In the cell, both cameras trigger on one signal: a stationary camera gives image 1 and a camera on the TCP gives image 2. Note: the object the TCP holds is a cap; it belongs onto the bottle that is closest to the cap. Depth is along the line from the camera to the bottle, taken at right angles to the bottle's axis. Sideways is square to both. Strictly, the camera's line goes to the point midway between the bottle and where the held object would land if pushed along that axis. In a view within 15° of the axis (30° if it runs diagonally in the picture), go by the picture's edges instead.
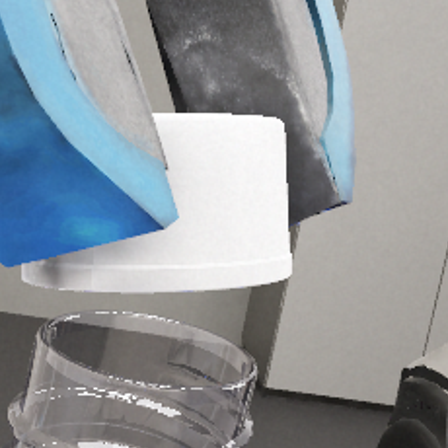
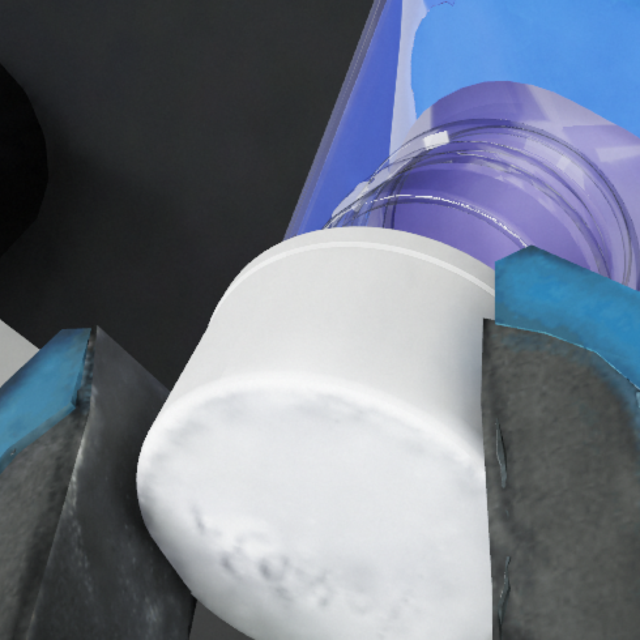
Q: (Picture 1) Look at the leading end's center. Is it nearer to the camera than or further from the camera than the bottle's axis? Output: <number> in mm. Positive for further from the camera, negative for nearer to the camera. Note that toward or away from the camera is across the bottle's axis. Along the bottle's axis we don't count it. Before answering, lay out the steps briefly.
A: Picture 1: leading end at (158, 274), bottle at (149, 343)
Picture 2: leading end at (389, 384), bottle at (427, 328)
Let g be the gap along the axis, d the offset away from picture 1's camera, and s the offset to the right in picture 1
s ≈ -0.8 mm
In picture 1 it looks 10.4 mm out along the axis: 0.95 g + 0.32 d = 10.4
In picture 2 it looks 7.4 mm out along the axis: 0.5 g + 0.87 d - 0.05 s = 7.4
Solving: g = 10.0 mm, d = 2.7 mm
Answer: +2.7

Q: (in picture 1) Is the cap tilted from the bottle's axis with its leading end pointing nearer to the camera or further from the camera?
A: Nearer
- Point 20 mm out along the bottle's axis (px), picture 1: (174, 215)
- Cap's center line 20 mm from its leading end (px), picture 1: (157, 143)
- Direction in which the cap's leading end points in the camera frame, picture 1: [0.01, 1.00, -0.01]
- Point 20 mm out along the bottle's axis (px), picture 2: (365, 405)
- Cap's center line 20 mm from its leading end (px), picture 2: (335, 516)
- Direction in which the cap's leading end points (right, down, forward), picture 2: [0.25, -0.55, 0.80]
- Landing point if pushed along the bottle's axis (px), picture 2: (419, 347)
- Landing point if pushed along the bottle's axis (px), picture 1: (145, 337)

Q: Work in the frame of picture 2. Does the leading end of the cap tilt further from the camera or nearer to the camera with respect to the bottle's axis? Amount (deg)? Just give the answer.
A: Nearer, 8 degrees

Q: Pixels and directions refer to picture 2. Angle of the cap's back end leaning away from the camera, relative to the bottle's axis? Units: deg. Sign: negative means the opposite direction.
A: +8
